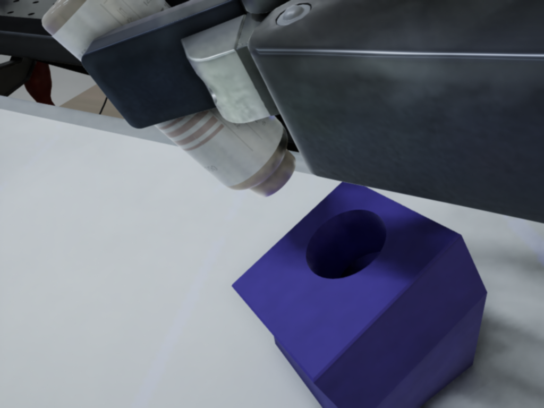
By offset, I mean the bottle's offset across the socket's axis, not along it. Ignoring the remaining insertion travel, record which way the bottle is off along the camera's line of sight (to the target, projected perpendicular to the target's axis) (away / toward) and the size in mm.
Away, 18.7 mm
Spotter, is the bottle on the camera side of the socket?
No
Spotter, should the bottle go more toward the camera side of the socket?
Yes
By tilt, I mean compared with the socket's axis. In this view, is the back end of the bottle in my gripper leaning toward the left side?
Yes
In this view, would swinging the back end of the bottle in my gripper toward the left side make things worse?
Yes
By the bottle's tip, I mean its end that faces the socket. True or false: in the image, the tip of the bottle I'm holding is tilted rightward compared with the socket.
True
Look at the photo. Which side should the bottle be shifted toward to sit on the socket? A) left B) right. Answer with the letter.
B
